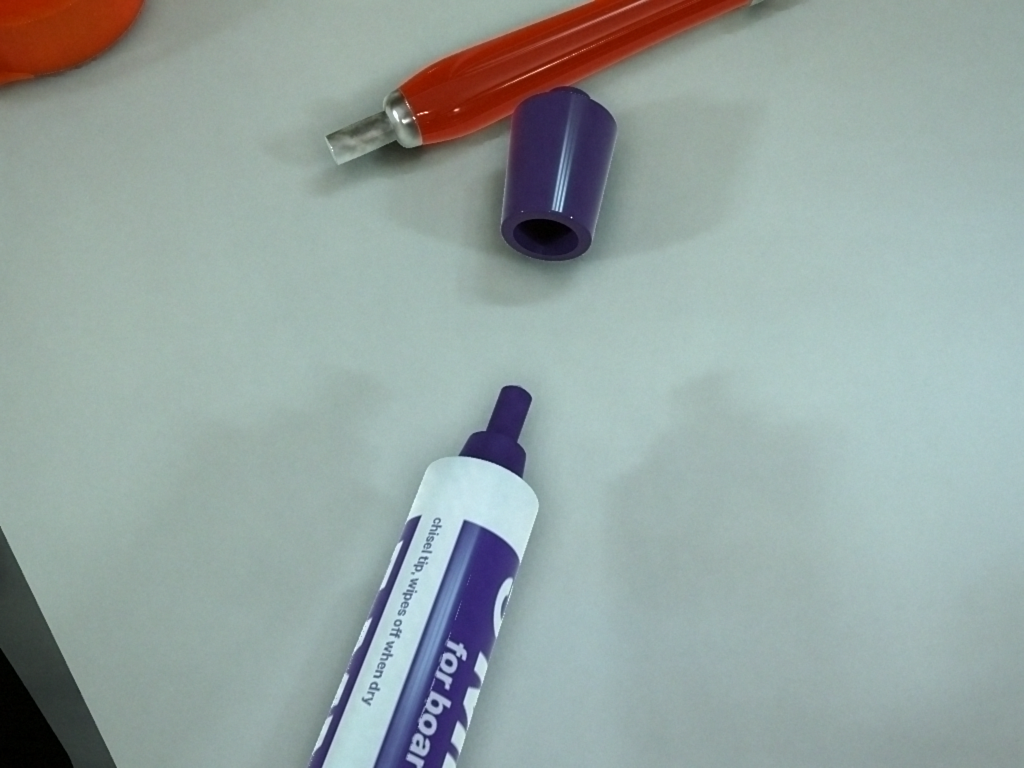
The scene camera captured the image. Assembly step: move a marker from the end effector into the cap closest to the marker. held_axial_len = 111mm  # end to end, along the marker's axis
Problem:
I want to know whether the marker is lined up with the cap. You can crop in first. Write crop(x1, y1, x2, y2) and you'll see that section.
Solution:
crop(230, 30, 820, 620)
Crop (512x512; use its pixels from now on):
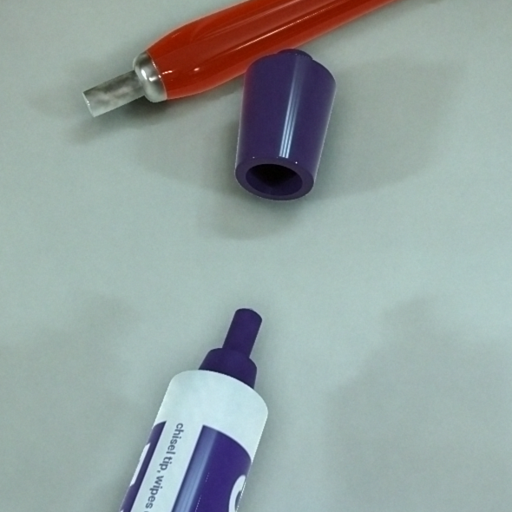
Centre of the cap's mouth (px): (274, 180)
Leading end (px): (251, 308)
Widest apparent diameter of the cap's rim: 58 px
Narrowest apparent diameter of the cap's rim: 31 px
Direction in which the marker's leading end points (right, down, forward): [0.29, -0.78, 0.56]
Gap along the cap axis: 31.4 mm
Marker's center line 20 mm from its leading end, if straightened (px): (233, 415)
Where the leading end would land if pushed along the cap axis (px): (276, 158)
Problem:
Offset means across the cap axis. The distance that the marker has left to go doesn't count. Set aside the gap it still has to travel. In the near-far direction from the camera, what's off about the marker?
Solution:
It's too near the camera.
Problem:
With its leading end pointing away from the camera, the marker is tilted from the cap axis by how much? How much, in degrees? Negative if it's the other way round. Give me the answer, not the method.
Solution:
9
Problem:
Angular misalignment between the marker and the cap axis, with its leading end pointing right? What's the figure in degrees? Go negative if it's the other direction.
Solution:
8
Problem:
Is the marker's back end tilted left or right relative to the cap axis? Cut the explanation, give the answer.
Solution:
Left
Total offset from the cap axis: 7.5 mm
